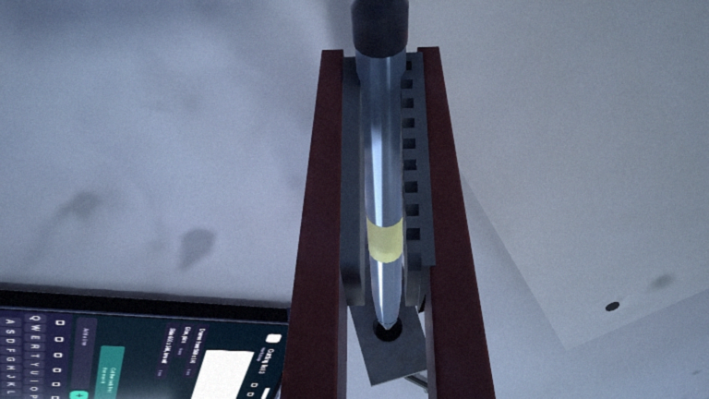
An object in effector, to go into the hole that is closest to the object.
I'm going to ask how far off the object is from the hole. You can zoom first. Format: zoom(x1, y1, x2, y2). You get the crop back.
zoom(340, 260, 440, 360)
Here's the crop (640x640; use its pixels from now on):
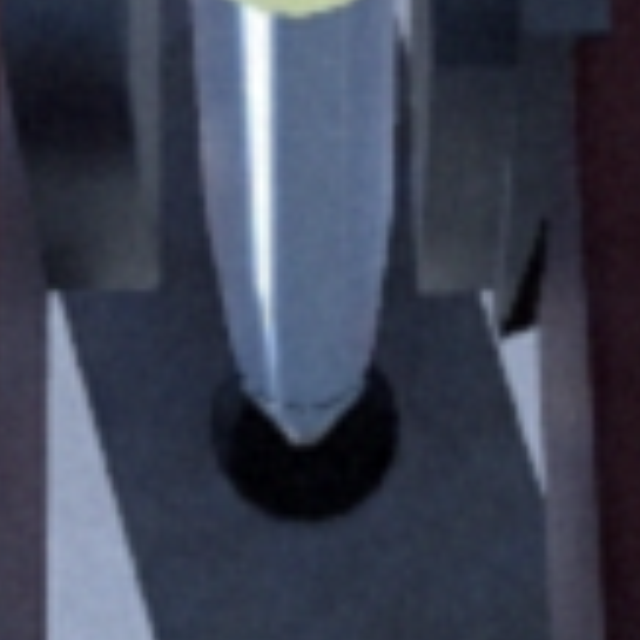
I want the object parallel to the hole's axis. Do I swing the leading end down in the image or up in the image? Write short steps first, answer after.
Leading end at [304, 424]
30 mm back along its center line: [297, 158]
If it were straight, that would be at [295, 386]
The difference has a component of 231.2 px up in the image
At about 22.93 px/mm, that's 231.2 / 22.93 = 10.1 mm
Its rear end leans asin(10.1 / 30) = 20° that way, so its leading end points down in the image
Answer: Up
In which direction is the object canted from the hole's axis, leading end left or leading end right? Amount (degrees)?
0°
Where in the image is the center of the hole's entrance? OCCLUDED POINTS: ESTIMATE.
[304, 424]
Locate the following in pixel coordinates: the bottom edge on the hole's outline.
[305, 523]
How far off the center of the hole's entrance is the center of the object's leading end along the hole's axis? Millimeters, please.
Can't tell exactly from nearly end-on: probably 0 to 7 mm. A side view would help.
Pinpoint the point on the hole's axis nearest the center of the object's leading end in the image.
[303, 422]
